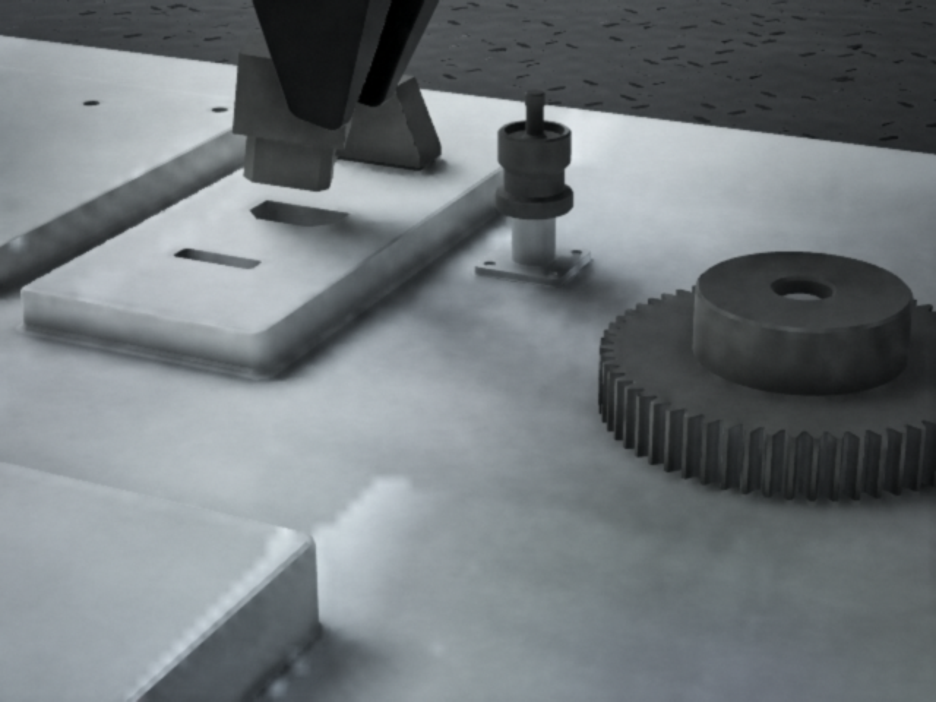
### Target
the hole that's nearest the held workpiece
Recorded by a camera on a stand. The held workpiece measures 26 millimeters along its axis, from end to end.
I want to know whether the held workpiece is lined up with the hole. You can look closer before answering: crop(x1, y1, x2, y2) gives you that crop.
crop(170, 70, 410, 310)
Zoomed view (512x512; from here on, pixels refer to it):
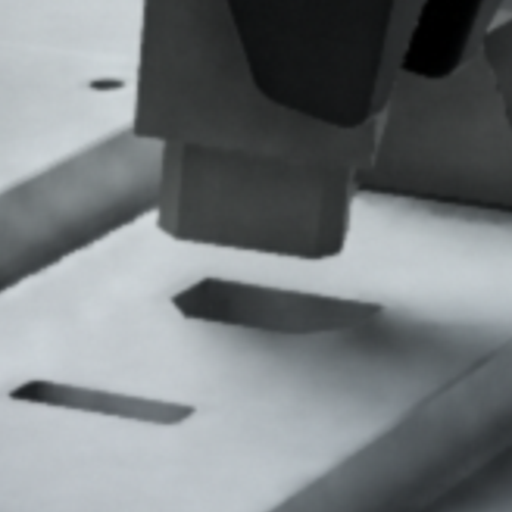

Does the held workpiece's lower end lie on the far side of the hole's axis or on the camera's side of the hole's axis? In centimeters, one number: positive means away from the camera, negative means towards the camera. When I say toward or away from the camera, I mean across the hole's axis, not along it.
0.13

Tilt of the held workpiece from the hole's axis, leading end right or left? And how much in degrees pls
7 deg left

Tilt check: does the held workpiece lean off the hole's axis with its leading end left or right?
left

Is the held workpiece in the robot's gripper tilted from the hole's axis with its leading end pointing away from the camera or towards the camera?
away

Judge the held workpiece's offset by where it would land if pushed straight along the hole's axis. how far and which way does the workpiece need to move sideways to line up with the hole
1.2 mm right

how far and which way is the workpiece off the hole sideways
1.2 mm left
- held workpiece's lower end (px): (251, 231)
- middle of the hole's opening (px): (268, 307)
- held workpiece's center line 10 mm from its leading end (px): (261, 128)
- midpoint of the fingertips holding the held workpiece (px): (358, 79)
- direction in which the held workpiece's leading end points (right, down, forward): [-0.13, 0.87, 0.47]
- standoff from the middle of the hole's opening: 0.68 cm
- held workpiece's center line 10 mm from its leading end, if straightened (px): (247, 124)
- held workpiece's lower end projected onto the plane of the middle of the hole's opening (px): (254, 303)
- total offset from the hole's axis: 0.18 cm
